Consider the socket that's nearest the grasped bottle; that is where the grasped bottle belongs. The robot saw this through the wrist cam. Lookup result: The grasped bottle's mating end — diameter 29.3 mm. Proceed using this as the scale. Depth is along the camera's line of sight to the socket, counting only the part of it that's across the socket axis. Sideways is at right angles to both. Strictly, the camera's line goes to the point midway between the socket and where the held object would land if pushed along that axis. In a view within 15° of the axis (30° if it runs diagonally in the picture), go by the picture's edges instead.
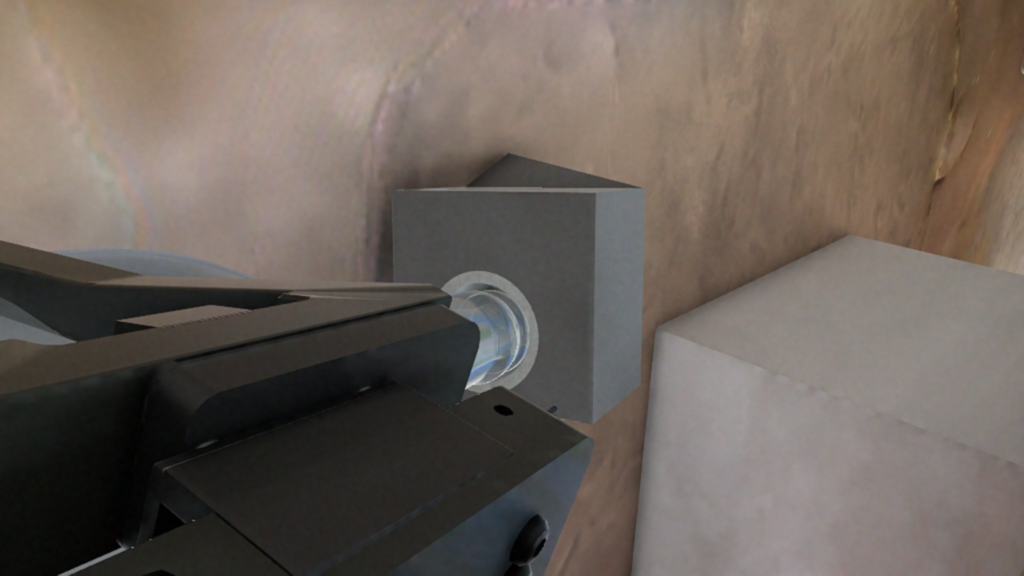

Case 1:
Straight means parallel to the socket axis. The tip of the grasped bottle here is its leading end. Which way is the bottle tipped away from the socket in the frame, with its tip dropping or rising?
dropping

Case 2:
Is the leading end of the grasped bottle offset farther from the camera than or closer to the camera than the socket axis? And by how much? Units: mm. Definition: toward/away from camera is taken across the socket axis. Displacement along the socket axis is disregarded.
Closer, 13.8 mm

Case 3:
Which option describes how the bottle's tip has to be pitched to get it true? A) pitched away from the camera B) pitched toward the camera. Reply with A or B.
A
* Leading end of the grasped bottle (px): (496, 330)
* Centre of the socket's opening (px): (481, 333)
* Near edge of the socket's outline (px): (523, 316)
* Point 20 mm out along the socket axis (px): (452, 344)
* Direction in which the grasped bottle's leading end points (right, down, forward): [0.52, -0.11, 0.85]

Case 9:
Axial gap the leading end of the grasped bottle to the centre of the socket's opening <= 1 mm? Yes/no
No
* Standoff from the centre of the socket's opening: 13.7 mm
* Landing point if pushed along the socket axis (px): (515, 323)
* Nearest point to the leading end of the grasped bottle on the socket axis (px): (461, 340)
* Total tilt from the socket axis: 5 deg
